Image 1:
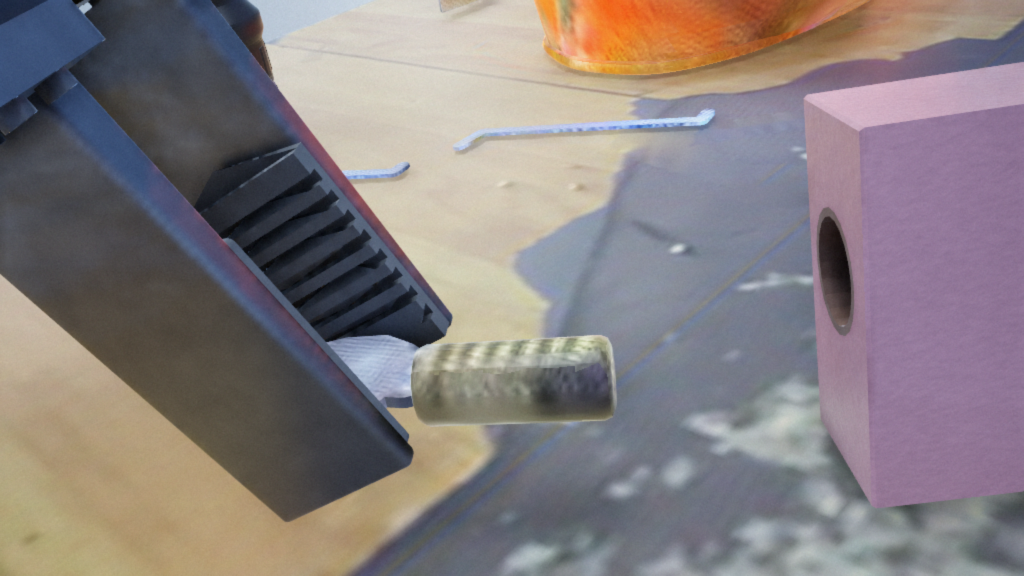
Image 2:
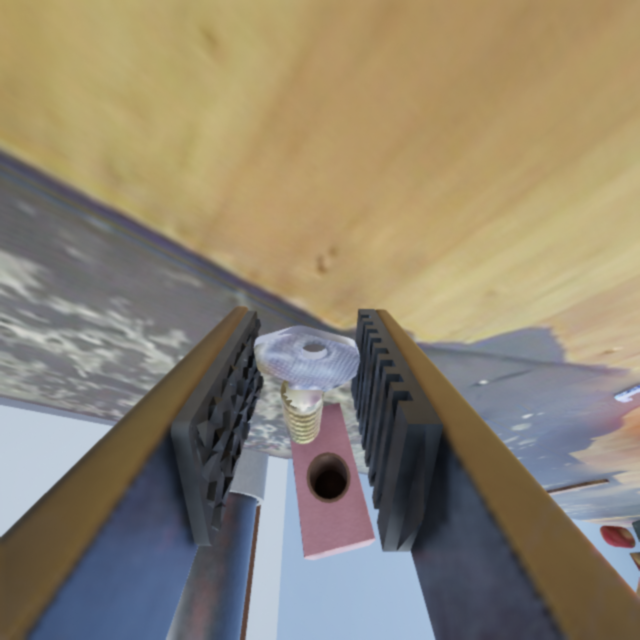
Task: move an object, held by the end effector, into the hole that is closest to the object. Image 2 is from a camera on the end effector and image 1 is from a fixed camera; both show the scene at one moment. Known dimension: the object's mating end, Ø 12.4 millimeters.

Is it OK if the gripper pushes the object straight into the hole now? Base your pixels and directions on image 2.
No. Swing the object's back end 7° left, pivoting on its leading end. Shift the object 7 mm right and 8 mm down in the image. Then push it straight in.
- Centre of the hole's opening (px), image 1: (834, 271)
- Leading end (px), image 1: (614, 377)
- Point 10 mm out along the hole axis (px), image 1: (764, 281)
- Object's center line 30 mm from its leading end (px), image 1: (415, 386)
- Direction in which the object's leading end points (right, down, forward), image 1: [0.98, -0.06, -0.18]
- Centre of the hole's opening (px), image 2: (328, 476)
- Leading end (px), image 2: (302, 426)
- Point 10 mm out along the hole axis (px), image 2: (327, 470)
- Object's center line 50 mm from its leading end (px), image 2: (302, 341)
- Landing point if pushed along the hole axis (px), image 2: (311, 455)
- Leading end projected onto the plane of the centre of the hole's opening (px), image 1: (848, 346)

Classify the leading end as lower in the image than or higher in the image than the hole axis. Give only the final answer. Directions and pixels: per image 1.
Lower
